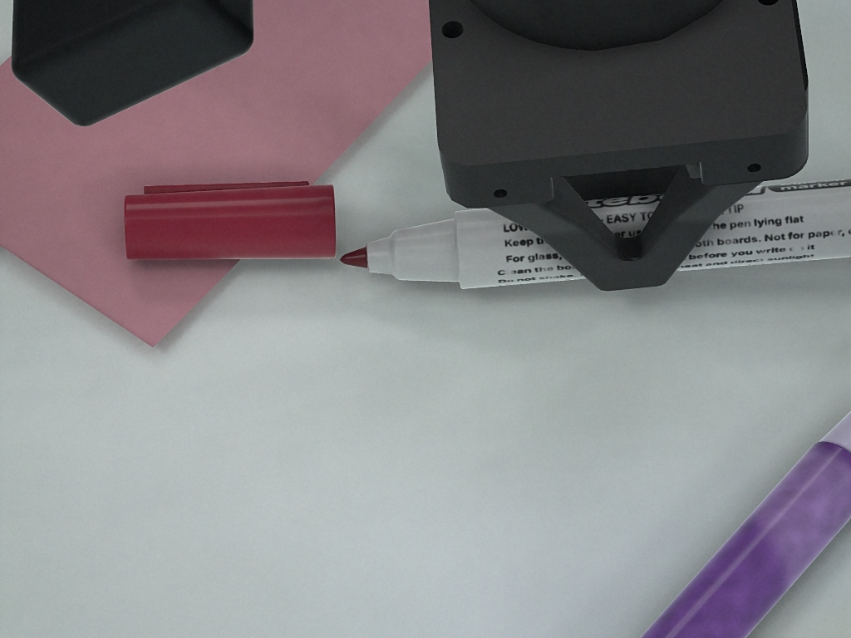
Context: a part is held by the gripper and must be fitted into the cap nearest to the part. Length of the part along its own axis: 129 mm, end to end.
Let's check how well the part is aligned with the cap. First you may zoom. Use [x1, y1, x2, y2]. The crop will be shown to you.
[260, 130, 490, 360]
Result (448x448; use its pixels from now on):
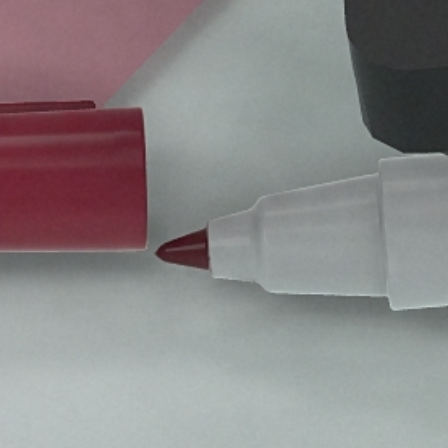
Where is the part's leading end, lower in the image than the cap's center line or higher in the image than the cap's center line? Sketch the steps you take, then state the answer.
Leading end at (153, 253), cap at (144, 178)
Gap along the axis ≈ 0.6 mm
Pushed straight in, it lands at (147, 254)
Its miss has a component of 75.3 px toward the bottom of the picture
Scale that way ≈ 9.24 px/mm
Offset = 75.3 / 9.24 = 8.1 mm
=> lower
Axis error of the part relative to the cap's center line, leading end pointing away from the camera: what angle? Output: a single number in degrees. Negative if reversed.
5
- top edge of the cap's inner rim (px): (142, 115)
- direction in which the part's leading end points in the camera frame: [-1.00, 0.08, 0.04]
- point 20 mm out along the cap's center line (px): (328, 173)
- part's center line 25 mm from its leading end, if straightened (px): (384, 246)
